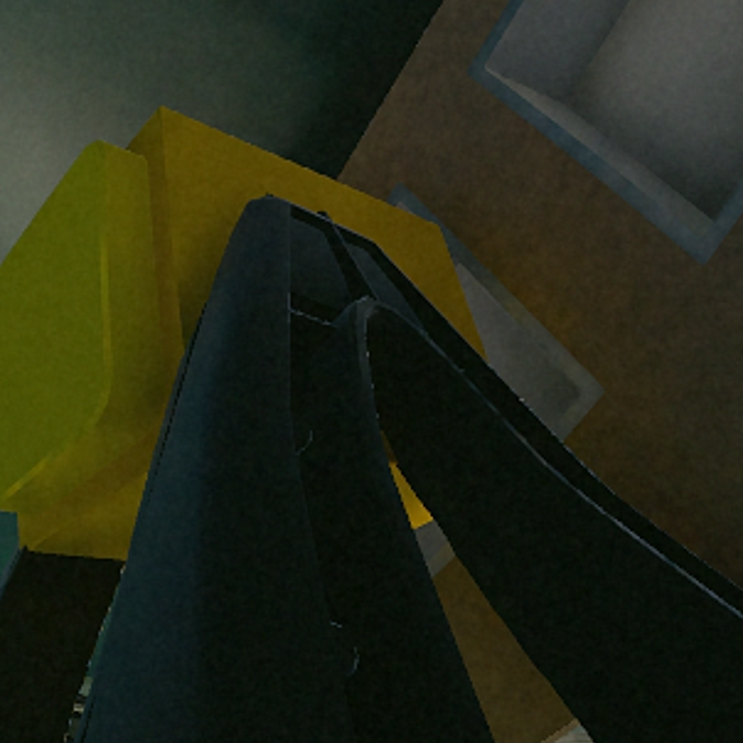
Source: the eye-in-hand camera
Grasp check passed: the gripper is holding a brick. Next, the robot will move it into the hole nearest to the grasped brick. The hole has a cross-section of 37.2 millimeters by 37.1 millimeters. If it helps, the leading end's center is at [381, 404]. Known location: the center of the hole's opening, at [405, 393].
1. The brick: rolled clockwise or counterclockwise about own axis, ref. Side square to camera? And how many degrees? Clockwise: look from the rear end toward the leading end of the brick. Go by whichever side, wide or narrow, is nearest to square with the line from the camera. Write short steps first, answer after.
Across its leading end, its midline runs from [351, 294] to [415, 529]
Square to the camera, that would run from [403, 274] to [357, 533]
So it's rolled about 33° counterclockwise
Answer: counterclockwise, 33°
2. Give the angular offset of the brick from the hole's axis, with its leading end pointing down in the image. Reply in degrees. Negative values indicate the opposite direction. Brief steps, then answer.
Leading end at [381, 404]
30 mm back along its center line: [159, 360]
If it were straight, that would be at [161, 417]
The difference has a component of 56.6 px up in the image
At about 10.59 px/mm, that's 56.6 / 10.59 = 5.3 mm
Its rear end leans asin(5.3 / 30) = 10° that way, so its leading end points down in the image
Answer: +10
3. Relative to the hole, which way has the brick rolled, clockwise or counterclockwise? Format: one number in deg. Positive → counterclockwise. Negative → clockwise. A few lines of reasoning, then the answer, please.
Across its leading end, its midline runs from [351, 294] to [415, 529]
Matched to the hole, that would run from [328, 317] to [445, 508]
So it's rolled about 17° clockwise
Answer: -17
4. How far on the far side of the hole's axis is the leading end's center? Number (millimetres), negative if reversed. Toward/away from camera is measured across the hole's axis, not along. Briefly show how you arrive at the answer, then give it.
Leading end at [381, 404], hole at [405, 393]
Gap along the axis ≈ 10.5 mm
Pushed straight in, it lands at [435, 398]
Its miss has a component of 30.1 px closer to the camera
Scale that way ≈ 5.93 px/mm
Offset = 30.1 / 5.93 = 5.1 mm
Answer: -5.1
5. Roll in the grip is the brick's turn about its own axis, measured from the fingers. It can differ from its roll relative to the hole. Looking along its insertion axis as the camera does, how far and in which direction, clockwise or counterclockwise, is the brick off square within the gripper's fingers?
It's 8° clockwise off square in the fingers.
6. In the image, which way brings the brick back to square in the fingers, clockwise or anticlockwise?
anticlockwise
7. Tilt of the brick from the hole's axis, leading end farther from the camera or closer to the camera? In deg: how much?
closer, 1°
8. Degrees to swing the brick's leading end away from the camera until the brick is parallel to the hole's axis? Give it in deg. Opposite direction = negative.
+1
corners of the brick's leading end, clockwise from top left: [276, 352], [439, 224], [530, 471], [322, 570]
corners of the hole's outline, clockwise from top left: [400, 200], [583, 391], [407, 582], [276, 389]
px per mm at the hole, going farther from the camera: 5.7
